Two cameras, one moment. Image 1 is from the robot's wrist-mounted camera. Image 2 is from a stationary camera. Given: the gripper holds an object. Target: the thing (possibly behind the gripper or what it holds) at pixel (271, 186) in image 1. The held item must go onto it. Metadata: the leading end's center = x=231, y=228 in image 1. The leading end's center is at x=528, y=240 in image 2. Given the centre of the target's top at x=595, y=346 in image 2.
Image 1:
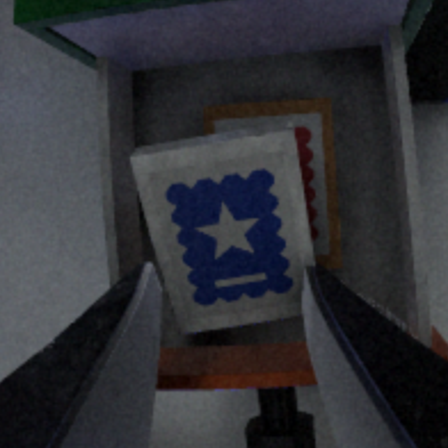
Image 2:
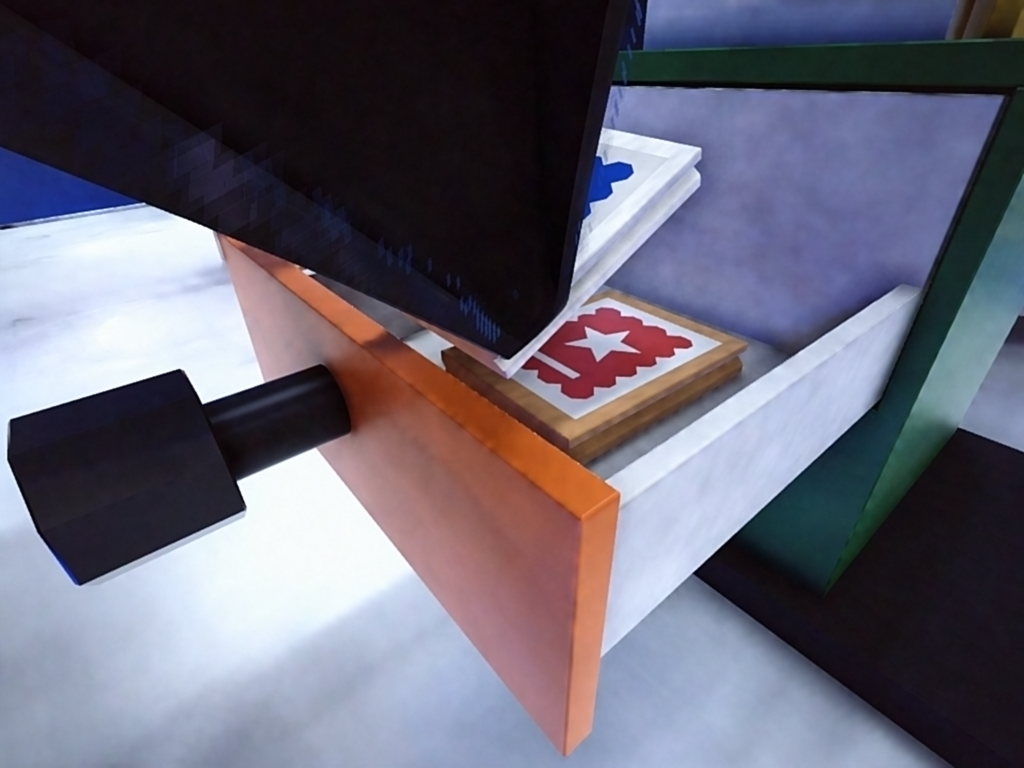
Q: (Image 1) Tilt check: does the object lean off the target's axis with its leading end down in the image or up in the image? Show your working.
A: Leading end at x=231, y=228
10 mm back along its center line: x=231, y=251
If it were straight, that would be at x=222, y=231
The difference has a component of 20.1 px down in the image
At about 5.2 px/mm, that's 20.1 / 5.2 = 3.9 mm
Its rear end leans asin(3.9 / 10) = 23° that way, so its leading end points up in the image
So: Up
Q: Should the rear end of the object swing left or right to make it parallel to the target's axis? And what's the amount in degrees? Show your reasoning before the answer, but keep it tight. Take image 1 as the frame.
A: Leading end at x=231, y=228
10 mm back along its center line: x=231, y=251
If it were straight, that would be at x=222, y=231
The difference has a component of 7.9 px right
At about 5.16 px/mm, that's 7.9 / 5.16 = 1.5 mm
Its rear end leans asin(1.5 / 10) = 9° that way, so its leading end points left
So: Left, 9°
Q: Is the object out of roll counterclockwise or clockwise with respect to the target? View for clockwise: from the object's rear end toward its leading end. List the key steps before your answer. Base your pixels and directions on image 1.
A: Across its leading end, its midline runs from x=158, y=240 to x=306, y=215
Matched to the target, that would run from x=157, y=233 to x=307, y=222
So it's rolled about 6° counterclockwise
So: Counterclockwise
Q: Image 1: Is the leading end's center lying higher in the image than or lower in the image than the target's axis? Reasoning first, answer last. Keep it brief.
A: Leading end at x=231, y=228, target at x=271, y=186
Gap along the axis ≈ 18.0 mm
Pushed straight on, it lands at x=244, y=224
Its miss has a component of 38.0 px down in the image
Scale that way ≈ 4.18 px/mm
Offset = 38.0 / 4.18 = 9.1 mm
So: Lower
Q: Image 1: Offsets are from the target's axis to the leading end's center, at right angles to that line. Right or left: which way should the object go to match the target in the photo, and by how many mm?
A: Right, 6.5 mm
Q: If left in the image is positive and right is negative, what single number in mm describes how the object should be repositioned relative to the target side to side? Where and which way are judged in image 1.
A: -6.5 mm
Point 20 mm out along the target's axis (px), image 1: x=261, y=184
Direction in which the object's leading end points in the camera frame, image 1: [-0.13, -0.30, 0.95]
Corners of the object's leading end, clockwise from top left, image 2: x=367, y=291, x=542, y=145, x=701, y=186, x=508, y=380
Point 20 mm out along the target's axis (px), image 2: x=604, y=226
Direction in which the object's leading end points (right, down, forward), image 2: [0.25, 0.58, 0.77]
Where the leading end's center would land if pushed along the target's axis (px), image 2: x=528, y=347
